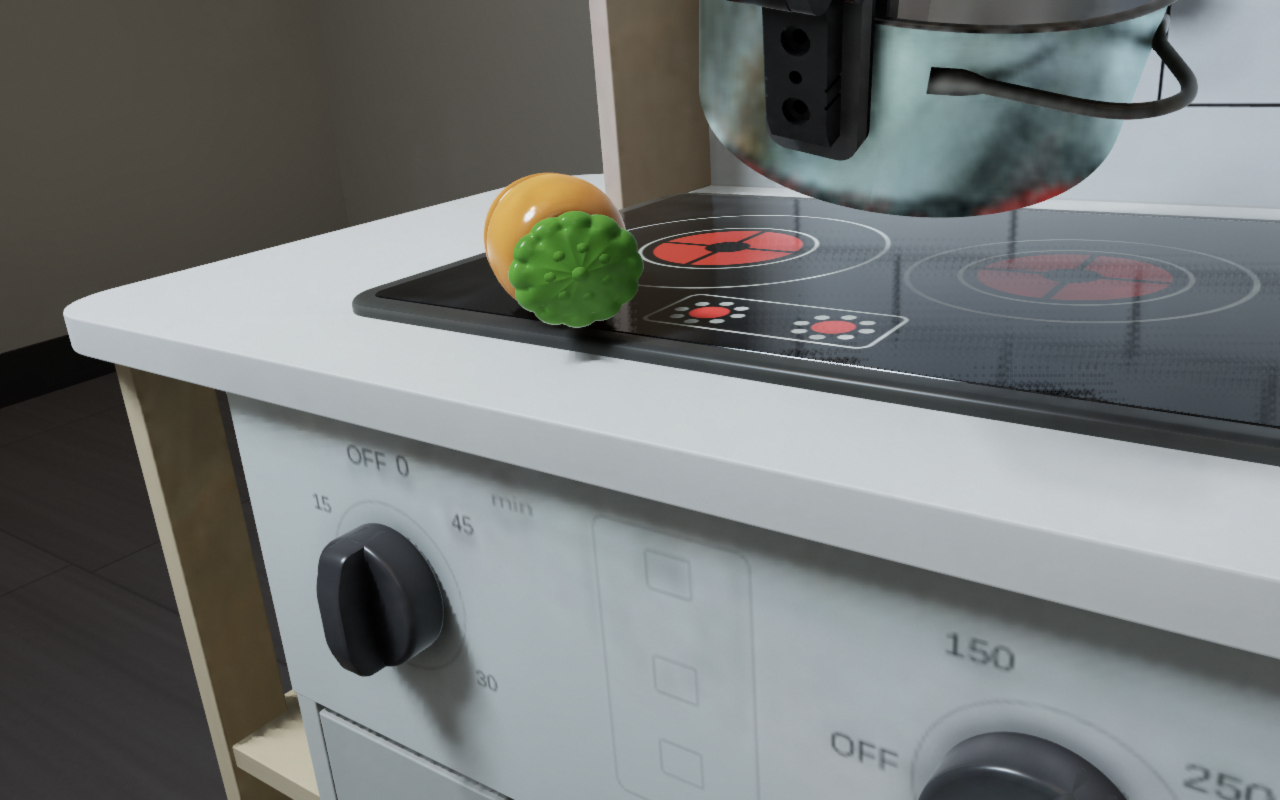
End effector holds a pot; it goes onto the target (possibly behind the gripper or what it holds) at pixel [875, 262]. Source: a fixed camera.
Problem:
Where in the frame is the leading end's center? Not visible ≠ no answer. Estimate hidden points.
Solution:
(897, 128)
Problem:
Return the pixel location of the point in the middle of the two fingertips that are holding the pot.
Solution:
(827, 104)
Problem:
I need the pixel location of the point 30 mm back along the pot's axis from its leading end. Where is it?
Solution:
(917, 19)
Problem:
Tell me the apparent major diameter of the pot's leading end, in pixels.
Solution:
371 px
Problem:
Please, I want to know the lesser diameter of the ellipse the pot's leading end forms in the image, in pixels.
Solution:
163 px
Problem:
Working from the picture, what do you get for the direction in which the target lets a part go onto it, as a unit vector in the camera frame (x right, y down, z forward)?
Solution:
[0.07, 0.93, 0.35]
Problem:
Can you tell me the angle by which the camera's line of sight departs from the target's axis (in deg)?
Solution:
76°
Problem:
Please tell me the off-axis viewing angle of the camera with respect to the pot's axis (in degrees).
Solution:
65°
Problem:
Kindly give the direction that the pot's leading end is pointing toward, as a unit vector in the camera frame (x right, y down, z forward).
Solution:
[-0.01, 0.76, 0.65]
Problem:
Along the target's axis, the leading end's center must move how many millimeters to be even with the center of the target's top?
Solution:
42 mm
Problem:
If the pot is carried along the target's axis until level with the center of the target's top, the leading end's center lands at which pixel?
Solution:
(895, 278)
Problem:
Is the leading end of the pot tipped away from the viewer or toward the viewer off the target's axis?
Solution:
away
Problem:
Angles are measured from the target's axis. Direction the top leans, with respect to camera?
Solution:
Toward the camera.
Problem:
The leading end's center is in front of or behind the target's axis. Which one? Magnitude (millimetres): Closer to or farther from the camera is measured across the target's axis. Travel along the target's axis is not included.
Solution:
in front, 19 mm
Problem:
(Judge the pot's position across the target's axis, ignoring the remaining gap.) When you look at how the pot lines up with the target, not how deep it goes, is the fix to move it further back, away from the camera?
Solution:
Yes
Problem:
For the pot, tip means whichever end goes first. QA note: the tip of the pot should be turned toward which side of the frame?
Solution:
Right
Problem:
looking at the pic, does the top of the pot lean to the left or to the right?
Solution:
right
